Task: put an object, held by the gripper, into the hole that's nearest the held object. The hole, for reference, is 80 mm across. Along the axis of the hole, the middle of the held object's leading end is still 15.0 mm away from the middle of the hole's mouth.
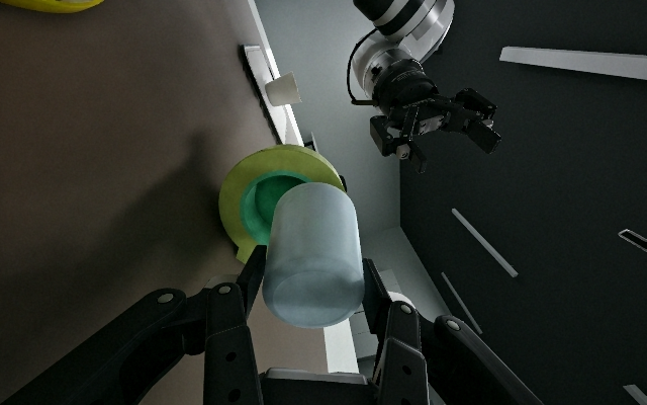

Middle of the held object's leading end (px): (315, 220)
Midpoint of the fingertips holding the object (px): (314, 259)
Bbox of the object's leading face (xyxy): [274, 181, 356, 252]
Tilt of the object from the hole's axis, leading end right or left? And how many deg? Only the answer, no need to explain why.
Left, 1°
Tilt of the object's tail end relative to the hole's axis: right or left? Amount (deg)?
Right, 1°
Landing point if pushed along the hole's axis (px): (315, 213)
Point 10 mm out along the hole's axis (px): (283, 219)
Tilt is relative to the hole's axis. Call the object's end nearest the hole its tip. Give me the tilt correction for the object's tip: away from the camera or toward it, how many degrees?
Away from the camera, 5°
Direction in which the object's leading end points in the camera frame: [-0.03, -0.44, 0.90]
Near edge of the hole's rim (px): (291, 176)
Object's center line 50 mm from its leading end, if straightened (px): (314, 253)
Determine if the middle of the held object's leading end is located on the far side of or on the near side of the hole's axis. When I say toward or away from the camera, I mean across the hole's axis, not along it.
Near side
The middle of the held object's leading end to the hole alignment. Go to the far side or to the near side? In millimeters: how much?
Far side, 7 mm
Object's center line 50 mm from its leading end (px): (314, 258)
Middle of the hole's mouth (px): (284, 214)
